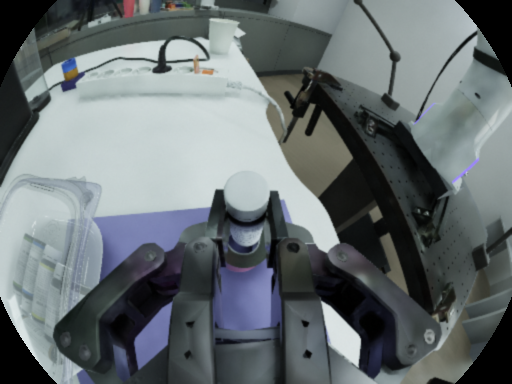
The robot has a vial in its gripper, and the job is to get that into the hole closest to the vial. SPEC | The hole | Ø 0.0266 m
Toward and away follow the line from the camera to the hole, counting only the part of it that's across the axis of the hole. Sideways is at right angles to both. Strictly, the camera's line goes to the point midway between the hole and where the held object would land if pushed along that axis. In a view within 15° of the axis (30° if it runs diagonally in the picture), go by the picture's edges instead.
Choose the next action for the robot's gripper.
Tilt the vial's back end 6.6° to the right and 10.7° away from the viewer, pivoting on its bottom. Shift the vial 3.3 mm toward the viewer. Then guide it straight in.
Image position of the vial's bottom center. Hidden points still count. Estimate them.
(246, 233)
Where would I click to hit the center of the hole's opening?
(243, 237)
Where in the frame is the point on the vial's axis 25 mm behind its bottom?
(246, 224)
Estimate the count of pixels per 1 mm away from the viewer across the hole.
1.1
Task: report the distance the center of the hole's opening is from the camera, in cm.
16.2 cm
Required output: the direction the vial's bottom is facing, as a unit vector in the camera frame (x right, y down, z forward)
[-0.05, 0.45, 0.89]
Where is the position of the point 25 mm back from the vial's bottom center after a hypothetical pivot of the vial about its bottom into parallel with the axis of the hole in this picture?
(252, 220)
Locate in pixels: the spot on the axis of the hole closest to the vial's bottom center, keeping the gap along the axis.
(244, 235)
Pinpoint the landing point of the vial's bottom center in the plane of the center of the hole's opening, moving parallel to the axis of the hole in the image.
(245, 234)
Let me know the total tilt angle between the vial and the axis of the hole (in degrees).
12.6
